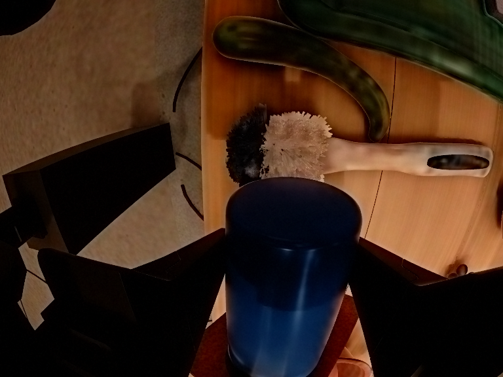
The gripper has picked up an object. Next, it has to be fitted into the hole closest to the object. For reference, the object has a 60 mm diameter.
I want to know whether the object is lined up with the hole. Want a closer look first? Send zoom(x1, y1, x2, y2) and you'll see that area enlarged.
zoom(100, 97, 380, 377)
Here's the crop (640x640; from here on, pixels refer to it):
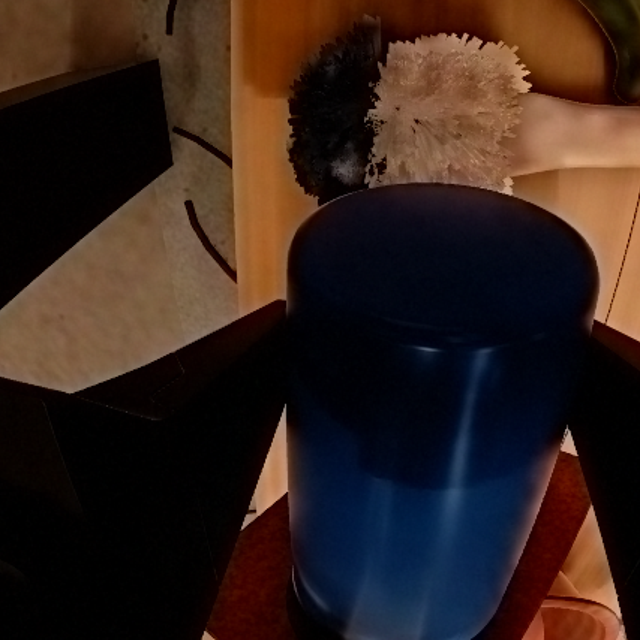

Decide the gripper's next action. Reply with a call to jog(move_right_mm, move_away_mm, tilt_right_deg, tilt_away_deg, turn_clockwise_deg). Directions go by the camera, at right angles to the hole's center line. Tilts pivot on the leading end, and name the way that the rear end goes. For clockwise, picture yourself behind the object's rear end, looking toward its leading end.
jog(-2.8, -0.2, -2, 3, 0)
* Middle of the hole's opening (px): (387, 593)
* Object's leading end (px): (400, 567)
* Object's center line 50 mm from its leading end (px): (418, 463)
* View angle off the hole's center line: 27.8°
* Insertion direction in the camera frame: [0.01, 0.93, 0.37]
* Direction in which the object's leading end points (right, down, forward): [-0.01, 0.91, 0.42]
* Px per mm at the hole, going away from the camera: 2.7
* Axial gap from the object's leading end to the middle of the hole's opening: 16.8 mm
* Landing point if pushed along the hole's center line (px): (397, 593)
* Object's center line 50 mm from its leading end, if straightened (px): (412, 454)
